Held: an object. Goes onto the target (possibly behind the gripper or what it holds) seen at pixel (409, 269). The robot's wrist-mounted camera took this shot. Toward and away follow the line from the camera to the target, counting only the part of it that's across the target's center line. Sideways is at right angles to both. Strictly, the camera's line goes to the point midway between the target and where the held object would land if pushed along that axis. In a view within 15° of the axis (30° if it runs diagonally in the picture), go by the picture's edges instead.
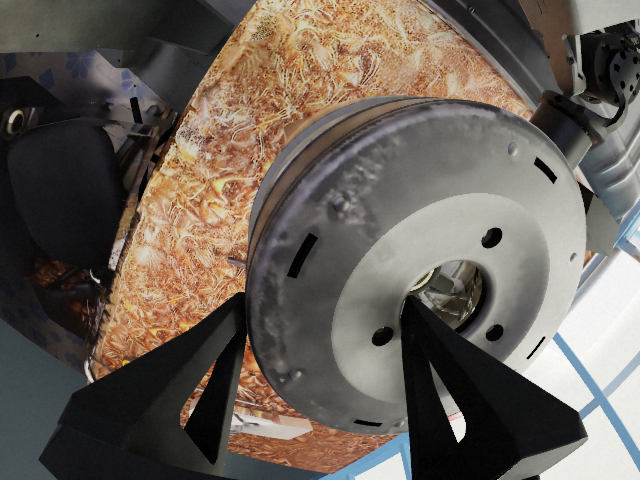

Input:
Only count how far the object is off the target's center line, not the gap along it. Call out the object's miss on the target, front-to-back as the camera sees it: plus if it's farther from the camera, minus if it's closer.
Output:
+3.0 mm
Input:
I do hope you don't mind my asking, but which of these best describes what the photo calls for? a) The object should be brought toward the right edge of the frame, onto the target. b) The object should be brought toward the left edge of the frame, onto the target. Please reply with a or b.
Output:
b
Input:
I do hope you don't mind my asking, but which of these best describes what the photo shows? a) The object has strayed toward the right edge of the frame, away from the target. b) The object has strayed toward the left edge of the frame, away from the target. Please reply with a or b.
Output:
a
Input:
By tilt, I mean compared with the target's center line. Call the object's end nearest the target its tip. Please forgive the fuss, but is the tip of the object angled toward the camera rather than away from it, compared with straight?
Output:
No
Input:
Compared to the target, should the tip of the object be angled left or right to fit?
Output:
Right.
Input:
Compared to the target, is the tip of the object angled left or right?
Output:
Left.
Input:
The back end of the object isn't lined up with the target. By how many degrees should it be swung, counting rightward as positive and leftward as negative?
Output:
-6°
